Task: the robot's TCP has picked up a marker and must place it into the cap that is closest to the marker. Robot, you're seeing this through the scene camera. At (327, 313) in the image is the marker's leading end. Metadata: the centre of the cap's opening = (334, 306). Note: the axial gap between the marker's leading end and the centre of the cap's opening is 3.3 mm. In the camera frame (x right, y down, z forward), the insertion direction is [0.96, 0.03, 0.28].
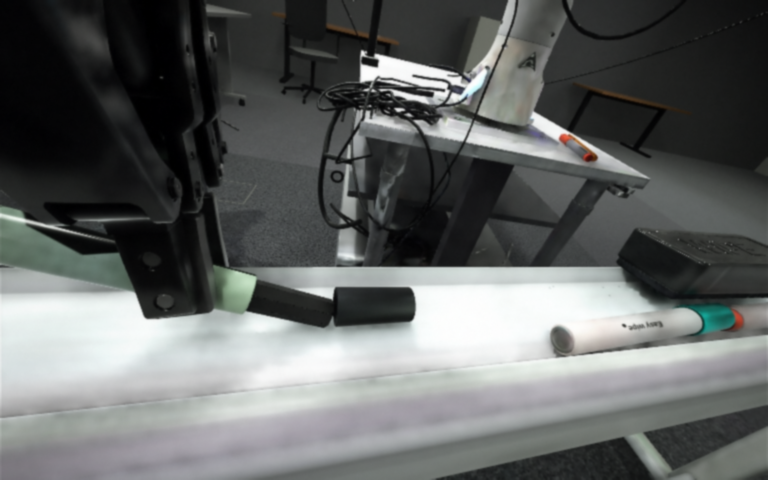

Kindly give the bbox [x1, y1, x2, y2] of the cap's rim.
[333, 290, 337, 322]

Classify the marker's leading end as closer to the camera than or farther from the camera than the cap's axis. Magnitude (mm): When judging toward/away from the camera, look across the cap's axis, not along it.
Unclear from this view: probably between 12.0 mm closer and 5.0 mm farther. A closer look or another angle would help.

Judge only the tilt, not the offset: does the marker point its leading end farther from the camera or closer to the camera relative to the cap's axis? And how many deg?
Farther, 16.1 degrees

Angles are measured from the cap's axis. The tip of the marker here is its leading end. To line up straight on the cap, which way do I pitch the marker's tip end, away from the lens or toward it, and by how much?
Toward the lens, 16.1°

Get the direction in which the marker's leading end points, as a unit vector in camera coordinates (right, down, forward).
[0.83, 0.33, 0.46]

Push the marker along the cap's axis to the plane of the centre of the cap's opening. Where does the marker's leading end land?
(334, 313)

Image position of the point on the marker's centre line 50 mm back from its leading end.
(215, 286)

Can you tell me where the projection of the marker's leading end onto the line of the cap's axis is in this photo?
(328, 306)

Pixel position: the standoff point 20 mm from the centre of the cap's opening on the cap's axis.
(291, 308)

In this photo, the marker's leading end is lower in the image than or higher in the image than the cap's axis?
Lower

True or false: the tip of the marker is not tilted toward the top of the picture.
True

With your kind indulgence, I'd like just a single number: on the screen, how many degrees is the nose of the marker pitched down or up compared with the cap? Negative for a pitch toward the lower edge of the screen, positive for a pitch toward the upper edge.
-14.6°

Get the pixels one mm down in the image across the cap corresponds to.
2.1
